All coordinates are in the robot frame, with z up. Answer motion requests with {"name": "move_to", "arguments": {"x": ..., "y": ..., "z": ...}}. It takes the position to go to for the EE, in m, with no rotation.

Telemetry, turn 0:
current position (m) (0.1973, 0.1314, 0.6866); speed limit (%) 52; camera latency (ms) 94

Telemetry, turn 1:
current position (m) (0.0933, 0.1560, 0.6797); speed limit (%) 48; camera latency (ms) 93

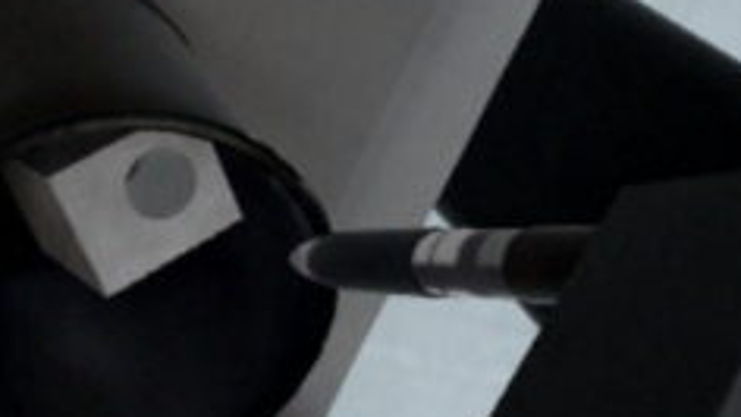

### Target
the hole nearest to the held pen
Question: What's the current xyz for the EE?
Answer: (0.0933, 0.1560, 0.6797)
